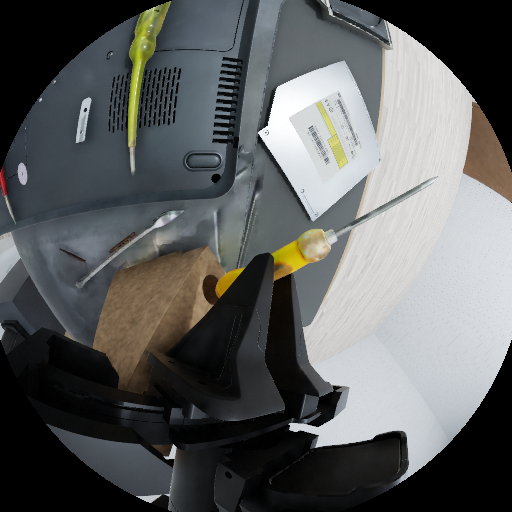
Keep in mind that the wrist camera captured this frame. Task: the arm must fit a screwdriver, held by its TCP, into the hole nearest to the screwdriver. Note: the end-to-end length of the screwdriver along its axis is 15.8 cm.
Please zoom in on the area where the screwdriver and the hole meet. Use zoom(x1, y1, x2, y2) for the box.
zoom(150, 200, 310, 360)
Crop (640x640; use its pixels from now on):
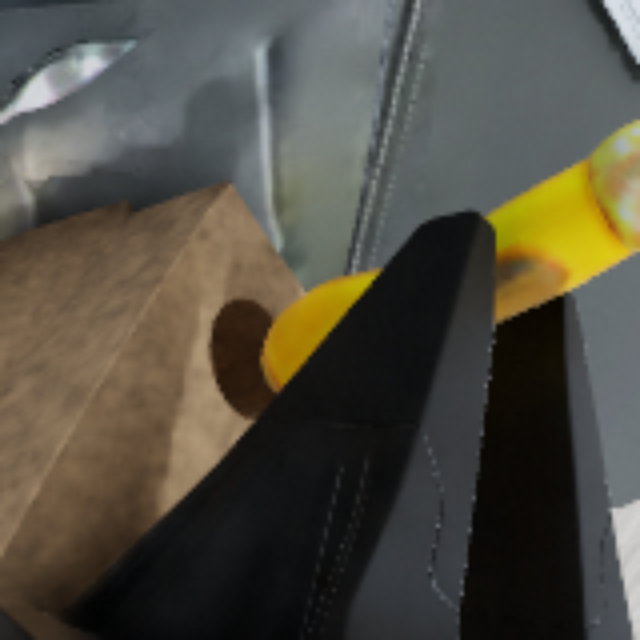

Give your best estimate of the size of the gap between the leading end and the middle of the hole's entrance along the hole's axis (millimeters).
7 mm

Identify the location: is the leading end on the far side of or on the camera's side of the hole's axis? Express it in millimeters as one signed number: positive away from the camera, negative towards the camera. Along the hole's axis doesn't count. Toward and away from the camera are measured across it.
1

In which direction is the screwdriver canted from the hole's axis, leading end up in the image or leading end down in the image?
Down

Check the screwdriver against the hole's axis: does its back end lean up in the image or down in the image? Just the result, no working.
Up

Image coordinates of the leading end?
x=286, y=371

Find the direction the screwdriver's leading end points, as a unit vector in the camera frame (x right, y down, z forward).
[-0.77, 0.44, 0.47]

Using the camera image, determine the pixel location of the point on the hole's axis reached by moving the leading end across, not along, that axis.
x=281, y=353

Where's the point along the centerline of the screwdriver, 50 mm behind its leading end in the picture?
x=517, y=256

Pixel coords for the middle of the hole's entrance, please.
x=251, y=358

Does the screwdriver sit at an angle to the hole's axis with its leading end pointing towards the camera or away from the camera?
Away

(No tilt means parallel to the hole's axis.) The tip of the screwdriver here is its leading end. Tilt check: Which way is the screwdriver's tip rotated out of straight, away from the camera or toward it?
The tip is rotated 7° away from the camera.

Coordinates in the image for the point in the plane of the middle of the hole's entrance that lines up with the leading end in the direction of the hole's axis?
x=256, y=375

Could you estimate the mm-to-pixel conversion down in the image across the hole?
5.4
